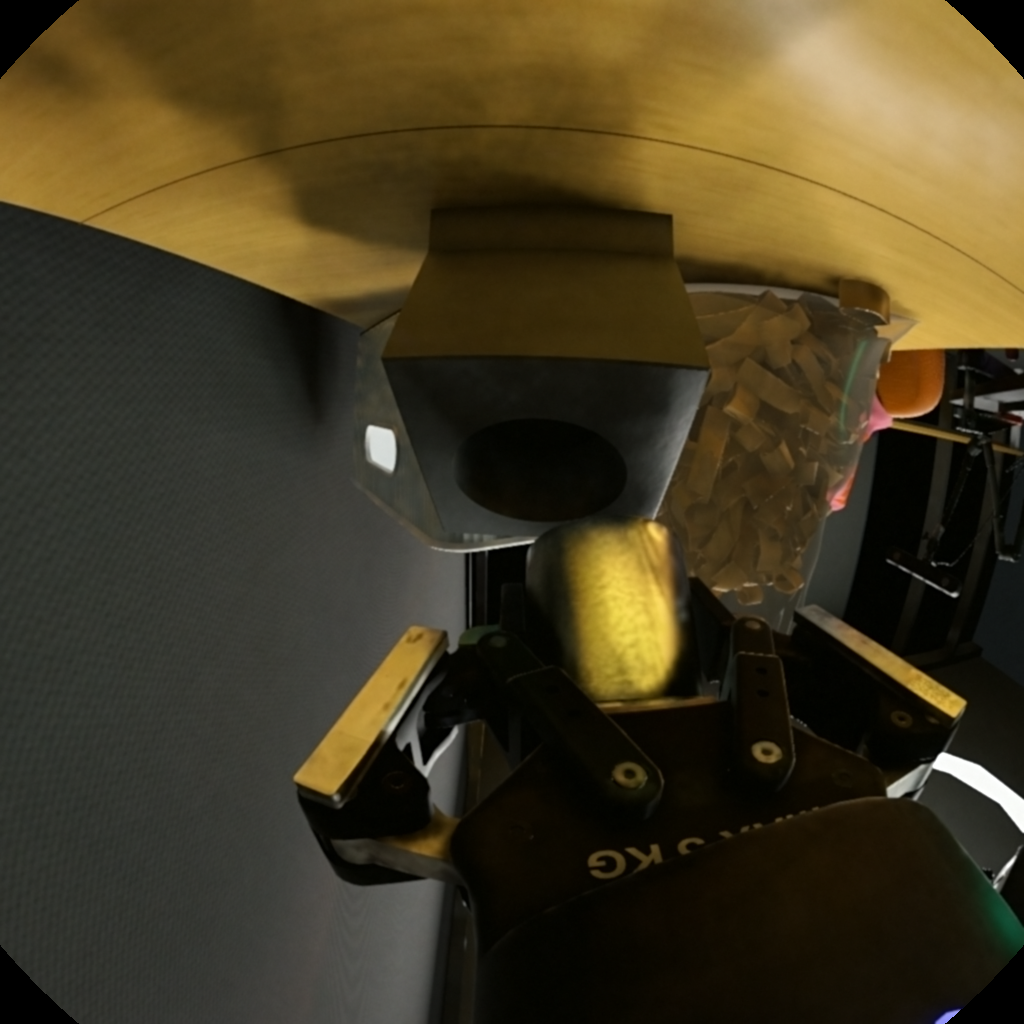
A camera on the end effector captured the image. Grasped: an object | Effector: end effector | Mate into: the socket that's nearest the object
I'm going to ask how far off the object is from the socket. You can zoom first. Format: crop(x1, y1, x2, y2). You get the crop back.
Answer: crop(350, 340, 820, 810)
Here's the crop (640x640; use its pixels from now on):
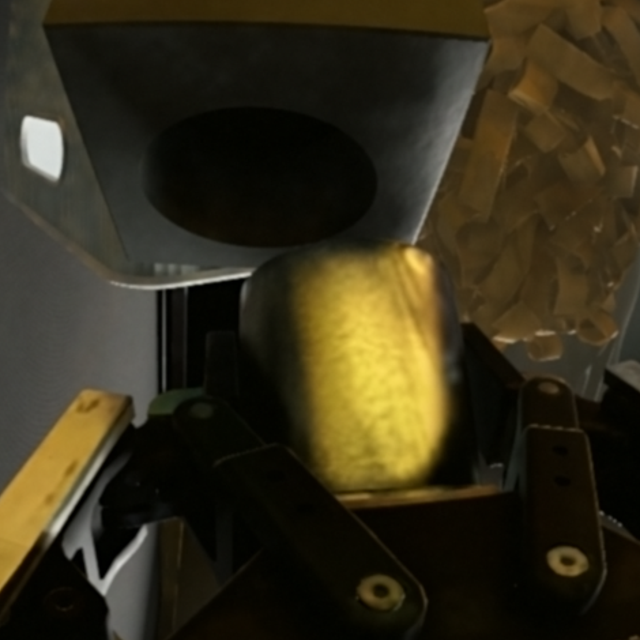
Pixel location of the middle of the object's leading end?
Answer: [346, 284]
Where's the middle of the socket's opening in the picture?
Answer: [257, 188]
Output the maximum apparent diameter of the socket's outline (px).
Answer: 238 px
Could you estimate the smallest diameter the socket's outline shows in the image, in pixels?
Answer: 141 px
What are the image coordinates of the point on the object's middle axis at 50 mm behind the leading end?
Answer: [356, 471]
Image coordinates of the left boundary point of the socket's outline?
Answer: [139, 187]
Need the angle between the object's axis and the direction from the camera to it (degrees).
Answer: 66 degrees
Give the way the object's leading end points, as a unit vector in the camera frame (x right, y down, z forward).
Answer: [0.01, -0.88, 0.48]
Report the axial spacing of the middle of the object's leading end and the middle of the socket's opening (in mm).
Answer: 13.9 mm
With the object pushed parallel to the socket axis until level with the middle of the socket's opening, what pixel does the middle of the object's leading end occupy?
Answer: [345, 239]
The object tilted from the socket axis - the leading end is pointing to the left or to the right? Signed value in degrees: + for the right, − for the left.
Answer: -4
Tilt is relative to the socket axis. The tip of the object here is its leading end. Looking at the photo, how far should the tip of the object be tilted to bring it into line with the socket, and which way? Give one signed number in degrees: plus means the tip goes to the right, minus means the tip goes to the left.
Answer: 4°
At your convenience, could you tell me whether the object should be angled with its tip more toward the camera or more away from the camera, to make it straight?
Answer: Away
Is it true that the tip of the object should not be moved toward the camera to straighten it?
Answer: Yes
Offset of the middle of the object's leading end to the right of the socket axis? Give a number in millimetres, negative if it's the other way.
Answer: 23.4
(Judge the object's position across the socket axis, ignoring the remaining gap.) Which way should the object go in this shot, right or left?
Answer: It should go left.
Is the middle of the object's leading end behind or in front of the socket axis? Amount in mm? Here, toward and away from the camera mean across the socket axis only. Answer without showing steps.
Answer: behind, 24.3 mm
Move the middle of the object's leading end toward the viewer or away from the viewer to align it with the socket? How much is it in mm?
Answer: toward, 24.3 mm
